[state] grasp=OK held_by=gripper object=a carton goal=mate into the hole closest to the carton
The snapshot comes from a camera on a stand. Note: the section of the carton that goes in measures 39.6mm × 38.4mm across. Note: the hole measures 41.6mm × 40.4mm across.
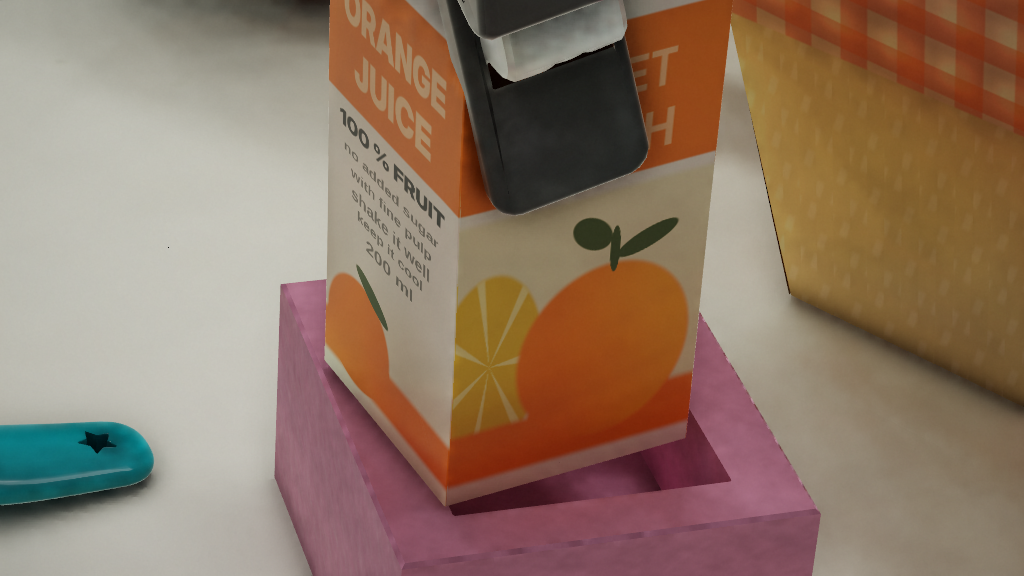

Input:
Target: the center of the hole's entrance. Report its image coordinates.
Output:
[550, 416]
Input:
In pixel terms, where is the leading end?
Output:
[503, 398]
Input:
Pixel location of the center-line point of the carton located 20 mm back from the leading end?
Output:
[511, 285]
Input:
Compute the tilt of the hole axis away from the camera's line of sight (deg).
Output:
54
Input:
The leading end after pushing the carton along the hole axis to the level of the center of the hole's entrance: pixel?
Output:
[502, 404]
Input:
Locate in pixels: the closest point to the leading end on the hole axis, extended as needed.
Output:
[551, 410]
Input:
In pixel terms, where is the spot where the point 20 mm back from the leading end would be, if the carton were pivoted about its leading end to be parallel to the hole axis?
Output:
[512, 283]
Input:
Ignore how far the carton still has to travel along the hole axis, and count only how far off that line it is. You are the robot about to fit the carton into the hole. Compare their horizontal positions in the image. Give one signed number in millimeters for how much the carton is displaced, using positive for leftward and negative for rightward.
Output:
+7 mm
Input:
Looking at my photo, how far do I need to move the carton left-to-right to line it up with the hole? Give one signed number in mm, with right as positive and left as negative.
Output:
+7 mm
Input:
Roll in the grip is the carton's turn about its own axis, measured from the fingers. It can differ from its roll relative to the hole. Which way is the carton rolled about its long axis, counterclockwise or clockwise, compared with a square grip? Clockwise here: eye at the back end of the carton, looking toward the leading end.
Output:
Counterclockwise
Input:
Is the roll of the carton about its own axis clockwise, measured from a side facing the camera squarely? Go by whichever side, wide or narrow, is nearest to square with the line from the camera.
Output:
No
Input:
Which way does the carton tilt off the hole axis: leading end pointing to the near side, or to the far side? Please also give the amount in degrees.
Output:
2 deg to the far side
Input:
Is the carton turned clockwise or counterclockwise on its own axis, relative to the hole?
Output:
Counterclockwise
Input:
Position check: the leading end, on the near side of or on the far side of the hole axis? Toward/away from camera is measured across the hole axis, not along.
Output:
Far side
